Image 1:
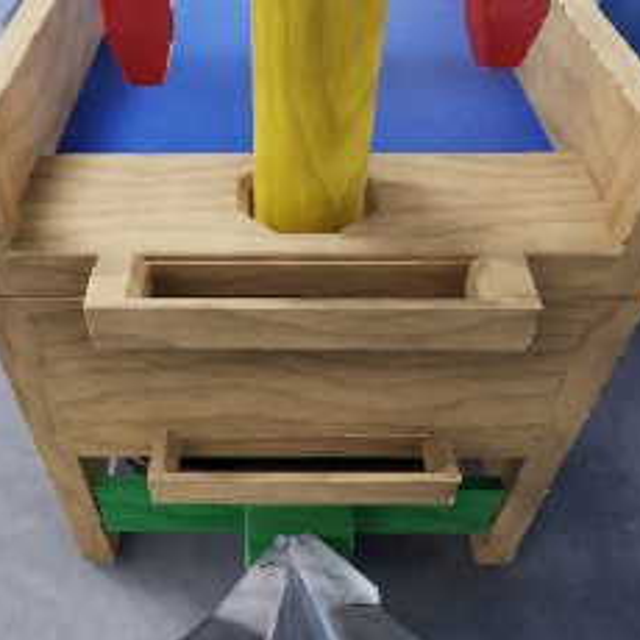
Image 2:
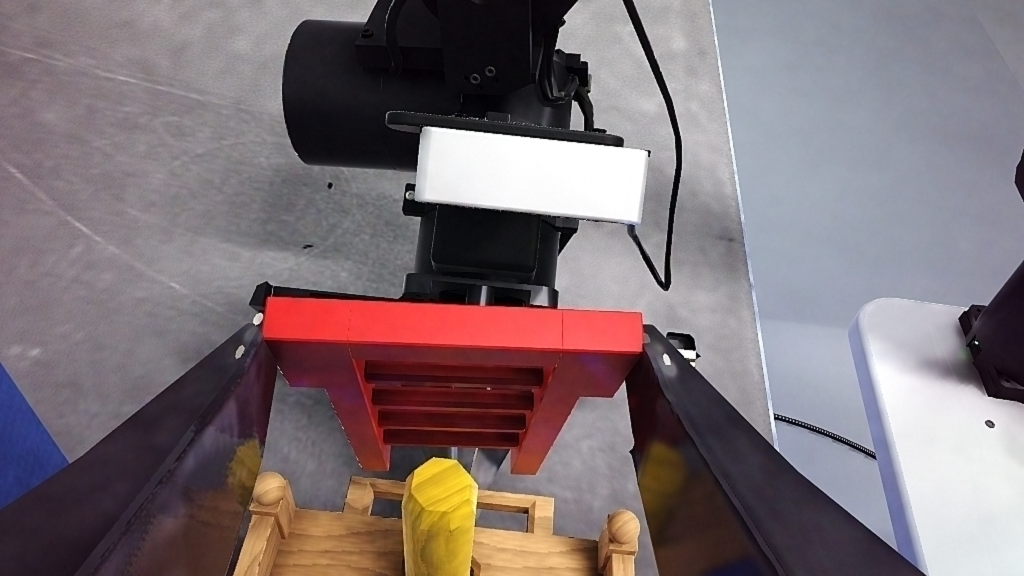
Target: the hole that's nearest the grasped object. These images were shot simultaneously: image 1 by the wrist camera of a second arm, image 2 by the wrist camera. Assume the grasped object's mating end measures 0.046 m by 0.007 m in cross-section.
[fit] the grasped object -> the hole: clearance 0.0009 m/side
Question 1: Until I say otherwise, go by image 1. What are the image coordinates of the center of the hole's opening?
(309, 273)
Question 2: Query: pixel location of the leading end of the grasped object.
(323, 75)
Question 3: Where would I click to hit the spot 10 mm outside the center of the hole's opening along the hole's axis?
(313, 209)
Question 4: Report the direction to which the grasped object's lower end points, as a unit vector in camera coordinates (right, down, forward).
[0.04, 0.84, 0.55]
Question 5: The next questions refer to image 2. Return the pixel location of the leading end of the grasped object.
(450, 463)
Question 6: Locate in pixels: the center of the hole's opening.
(449, 507)
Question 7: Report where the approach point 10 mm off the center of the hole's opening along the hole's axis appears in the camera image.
(450, 491)
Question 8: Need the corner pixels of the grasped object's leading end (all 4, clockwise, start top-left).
(369, 452), (530, 456), (530, 474), (368, 470)
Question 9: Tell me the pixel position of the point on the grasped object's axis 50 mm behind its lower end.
(452, 414)
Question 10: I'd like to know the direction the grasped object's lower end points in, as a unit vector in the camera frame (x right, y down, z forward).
[-0.08, 0.42, 0.91]
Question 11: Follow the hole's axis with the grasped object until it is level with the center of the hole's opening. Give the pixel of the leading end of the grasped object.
(448, 508)
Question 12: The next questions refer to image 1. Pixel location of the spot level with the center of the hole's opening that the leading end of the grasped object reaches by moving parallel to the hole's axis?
(312, 273)
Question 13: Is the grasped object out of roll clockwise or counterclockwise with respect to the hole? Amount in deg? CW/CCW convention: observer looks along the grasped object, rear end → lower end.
Counterclockwise, 5°
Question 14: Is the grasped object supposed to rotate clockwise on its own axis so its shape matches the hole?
Yes
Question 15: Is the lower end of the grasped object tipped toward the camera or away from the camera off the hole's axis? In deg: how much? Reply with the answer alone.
Toward, 17°
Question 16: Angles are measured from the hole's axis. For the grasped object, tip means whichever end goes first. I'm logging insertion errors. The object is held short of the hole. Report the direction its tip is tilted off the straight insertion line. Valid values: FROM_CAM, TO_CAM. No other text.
TO_CAM
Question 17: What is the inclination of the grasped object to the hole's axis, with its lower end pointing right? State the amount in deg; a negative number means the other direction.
3
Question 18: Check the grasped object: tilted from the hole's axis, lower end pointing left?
No
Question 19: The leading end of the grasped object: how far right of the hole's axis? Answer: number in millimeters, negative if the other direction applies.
0
